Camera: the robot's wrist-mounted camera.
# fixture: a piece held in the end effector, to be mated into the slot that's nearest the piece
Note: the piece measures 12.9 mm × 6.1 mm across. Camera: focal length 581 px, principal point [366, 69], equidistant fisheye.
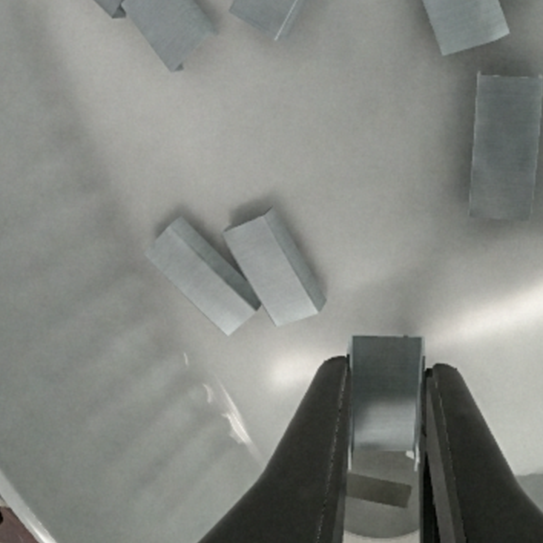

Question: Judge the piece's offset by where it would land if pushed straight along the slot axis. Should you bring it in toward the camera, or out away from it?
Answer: In toward the camera
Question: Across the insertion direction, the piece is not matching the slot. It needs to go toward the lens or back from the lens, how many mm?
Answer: Toward the lens, 2.1 mm.
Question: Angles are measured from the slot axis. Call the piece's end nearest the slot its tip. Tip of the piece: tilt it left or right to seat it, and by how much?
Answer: Left by 6°
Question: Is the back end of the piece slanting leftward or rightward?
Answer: It slants leftward.
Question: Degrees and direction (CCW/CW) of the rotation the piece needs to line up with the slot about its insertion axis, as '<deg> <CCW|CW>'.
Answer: 9 CW
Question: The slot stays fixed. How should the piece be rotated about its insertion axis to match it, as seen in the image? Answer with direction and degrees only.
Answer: clockwise 9 degrees
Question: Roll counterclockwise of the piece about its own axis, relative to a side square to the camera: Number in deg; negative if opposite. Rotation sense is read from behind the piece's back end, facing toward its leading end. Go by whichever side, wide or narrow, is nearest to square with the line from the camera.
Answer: 0
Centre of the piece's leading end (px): [383, 459]
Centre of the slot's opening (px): [376, 490]
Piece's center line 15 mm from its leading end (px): [384, 406]
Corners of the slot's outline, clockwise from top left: [346, 472], [412, 485], [407, 508], [339, 494]
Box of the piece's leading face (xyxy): [348, 448, 416, 471]
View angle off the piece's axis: 43°
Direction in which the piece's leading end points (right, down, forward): [-0.01, 0.99, 0.15]
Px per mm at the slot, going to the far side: 3.5
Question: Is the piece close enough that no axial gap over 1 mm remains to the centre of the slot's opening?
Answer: No
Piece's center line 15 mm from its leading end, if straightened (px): [393, 406]
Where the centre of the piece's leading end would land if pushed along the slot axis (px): [378, 483]
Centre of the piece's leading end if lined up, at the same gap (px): [381, 467]
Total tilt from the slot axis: 6°
